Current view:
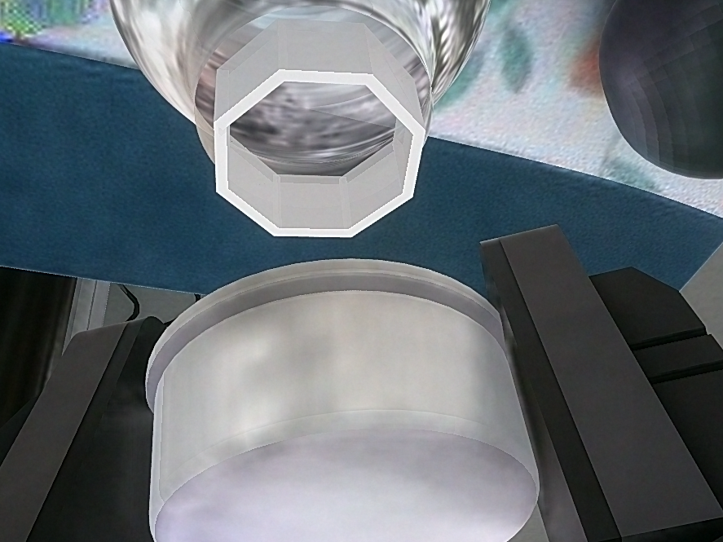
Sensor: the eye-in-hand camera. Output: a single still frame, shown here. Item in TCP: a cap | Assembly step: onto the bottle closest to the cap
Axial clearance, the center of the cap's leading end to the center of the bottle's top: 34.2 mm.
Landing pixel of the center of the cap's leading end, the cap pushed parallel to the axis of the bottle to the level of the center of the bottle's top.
(313,141)

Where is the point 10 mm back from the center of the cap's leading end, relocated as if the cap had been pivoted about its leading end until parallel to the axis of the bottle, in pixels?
(342,482)

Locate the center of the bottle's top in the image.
(319,162)

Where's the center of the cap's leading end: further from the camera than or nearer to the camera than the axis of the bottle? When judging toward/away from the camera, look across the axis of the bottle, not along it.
nearer

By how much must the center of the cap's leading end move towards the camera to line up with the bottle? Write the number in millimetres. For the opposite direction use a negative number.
-3

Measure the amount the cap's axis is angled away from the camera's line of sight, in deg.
56 deg

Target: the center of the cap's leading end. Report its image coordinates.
(333,380)

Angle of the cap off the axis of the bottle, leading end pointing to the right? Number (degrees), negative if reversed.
-1

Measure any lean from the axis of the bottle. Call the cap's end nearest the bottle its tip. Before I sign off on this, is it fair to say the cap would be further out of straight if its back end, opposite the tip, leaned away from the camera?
Yes

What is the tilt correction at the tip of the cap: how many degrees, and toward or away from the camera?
3° away from the camera
